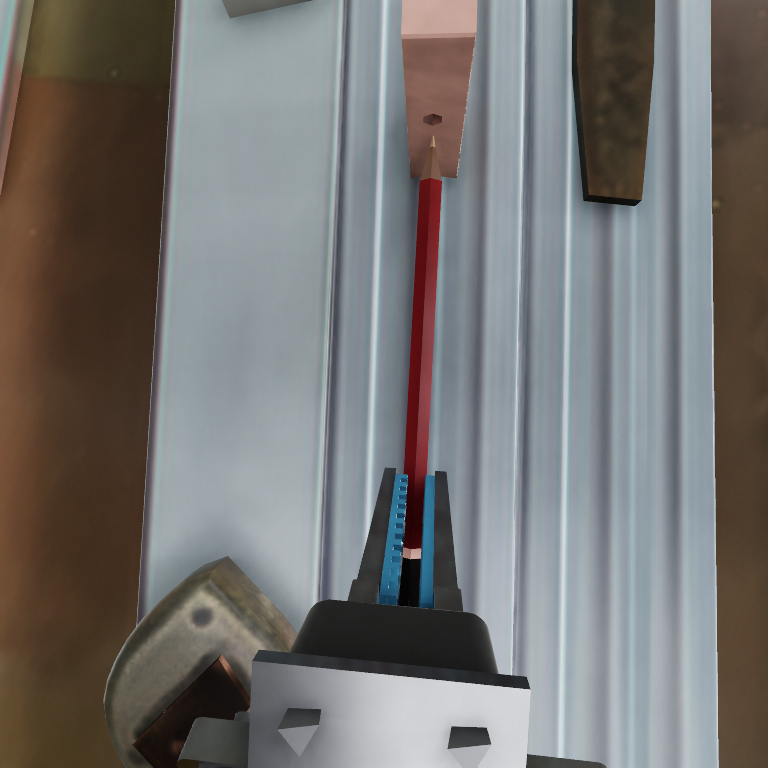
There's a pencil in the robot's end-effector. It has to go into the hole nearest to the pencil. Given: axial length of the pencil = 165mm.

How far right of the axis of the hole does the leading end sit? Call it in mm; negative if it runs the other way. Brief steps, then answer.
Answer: Leading end at (433, 136), hole at (432, 119)
Gap along the axis ≈ 1.2 mm
Pushed straight in, it lands at (433, 132)
Its miss has a component of 1.3 px right
Scale that way ≈ 3.14 px/mm
Offset = 1.3 / 3.14 = 0.4 mm
So: +0.4
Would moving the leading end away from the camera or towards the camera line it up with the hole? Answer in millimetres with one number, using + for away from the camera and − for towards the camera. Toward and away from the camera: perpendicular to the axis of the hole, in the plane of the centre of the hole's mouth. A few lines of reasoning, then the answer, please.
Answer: Leading end at (433, 136), hole at (432, 119)
Gap along the axis ≈ 1.2 mm
Pushed straight in, it lands at (433, 132)
Its miss has a component of 12.9 px away from the camera
Scale that way ≈ 1.75 px/mm
Offset = 12.9 / 1.75 = 7.4 mm
So: -7.4
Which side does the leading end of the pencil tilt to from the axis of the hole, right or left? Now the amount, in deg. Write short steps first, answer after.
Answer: Leading end at (433, 136)
50 mm back along its center line: (425, 286)
If it were straight, that would be at (428, 287)
The difference has a component of 3.0 px left
At about 3.11 px/mm, that's 3.0 / 3.11 = 1.0 mm
Its back end leans asin(1.0 / 50) = 1° that way, so its leading end points right
So: Right, 1°
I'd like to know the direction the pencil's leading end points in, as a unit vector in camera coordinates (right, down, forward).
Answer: [0.06, -1.00, 0.06]
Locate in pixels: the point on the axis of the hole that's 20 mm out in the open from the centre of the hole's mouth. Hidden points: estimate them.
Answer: (430, 182)
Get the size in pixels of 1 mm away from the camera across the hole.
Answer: 1.8
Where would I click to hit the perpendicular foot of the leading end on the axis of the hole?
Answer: (432, 123)
